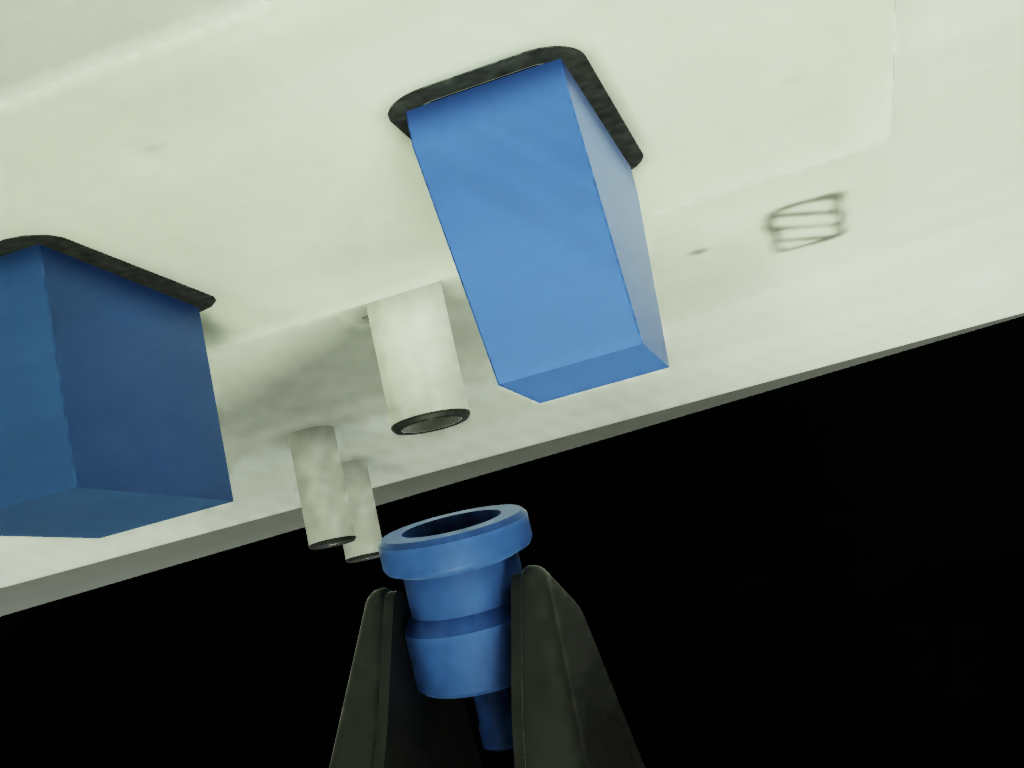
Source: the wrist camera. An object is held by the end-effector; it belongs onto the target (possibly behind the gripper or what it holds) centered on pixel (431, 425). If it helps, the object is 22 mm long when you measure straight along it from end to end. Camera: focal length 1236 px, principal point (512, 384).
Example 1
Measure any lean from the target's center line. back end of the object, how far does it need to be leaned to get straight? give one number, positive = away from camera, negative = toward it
-15°
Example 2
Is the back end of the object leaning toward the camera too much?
No
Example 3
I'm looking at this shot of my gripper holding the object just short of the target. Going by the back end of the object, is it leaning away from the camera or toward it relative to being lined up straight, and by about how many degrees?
Away from the camera, 15°
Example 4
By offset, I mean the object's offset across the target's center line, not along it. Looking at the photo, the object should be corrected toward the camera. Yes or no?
No
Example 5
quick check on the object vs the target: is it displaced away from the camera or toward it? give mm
toward the camera, 9 mm
